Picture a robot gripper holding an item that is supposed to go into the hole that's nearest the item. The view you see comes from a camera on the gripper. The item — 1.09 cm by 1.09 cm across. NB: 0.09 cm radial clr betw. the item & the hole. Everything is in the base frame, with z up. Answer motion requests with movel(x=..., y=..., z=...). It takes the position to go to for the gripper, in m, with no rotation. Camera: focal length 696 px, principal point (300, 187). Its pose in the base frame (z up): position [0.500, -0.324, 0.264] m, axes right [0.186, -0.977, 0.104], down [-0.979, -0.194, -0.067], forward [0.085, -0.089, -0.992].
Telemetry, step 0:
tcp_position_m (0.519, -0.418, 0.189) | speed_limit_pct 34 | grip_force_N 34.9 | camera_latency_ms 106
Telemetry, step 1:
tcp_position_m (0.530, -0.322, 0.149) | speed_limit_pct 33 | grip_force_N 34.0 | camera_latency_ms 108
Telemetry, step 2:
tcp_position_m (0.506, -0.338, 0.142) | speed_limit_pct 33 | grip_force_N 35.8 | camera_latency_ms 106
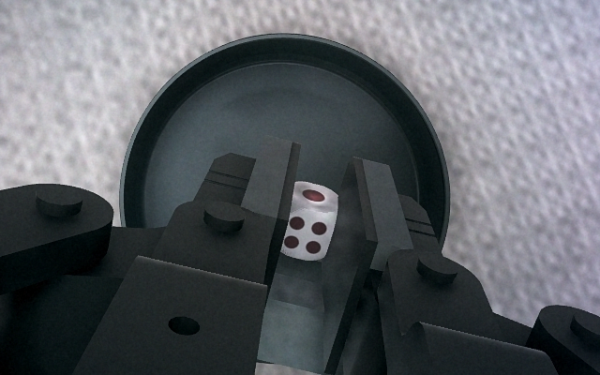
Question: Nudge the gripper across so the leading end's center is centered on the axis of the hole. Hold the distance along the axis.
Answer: movel(x=0.505, y=-0.338, z=0.145)
